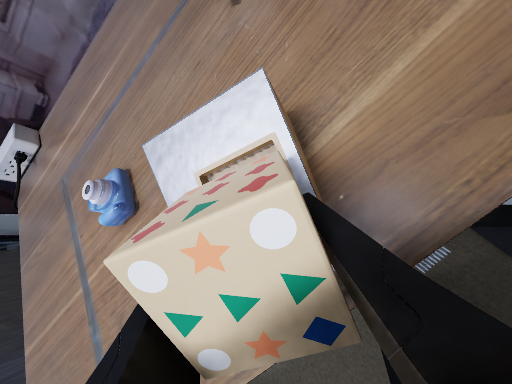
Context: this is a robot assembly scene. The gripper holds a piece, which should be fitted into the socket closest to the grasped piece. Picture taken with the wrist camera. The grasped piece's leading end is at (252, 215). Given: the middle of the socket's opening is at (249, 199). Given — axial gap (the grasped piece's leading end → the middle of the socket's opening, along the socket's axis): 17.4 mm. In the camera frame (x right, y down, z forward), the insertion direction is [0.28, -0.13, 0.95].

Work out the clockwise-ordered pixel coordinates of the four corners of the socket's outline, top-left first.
(198, 176), (272, 138), (308, 225), (230, 250)
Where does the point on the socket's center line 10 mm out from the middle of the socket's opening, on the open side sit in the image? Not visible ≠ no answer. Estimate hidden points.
(244, 201)
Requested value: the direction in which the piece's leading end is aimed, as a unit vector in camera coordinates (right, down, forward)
[0.05, -0.33, 0.94]
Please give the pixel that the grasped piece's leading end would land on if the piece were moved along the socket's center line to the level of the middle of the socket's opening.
(260, 209)
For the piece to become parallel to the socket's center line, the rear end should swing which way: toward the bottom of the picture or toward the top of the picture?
Up
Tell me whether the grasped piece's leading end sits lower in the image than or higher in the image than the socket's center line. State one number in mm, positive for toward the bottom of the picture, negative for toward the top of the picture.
7
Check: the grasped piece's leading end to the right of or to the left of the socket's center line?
Right
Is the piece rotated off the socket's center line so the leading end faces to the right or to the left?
Left
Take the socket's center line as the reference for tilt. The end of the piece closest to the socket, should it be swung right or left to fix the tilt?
It should be swung right.
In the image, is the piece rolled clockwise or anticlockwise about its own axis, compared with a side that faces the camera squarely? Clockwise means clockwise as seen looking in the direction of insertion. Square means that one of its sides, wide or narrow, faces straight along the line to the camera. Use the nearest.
Anticlockwise
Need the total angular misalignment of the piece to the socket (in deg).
18
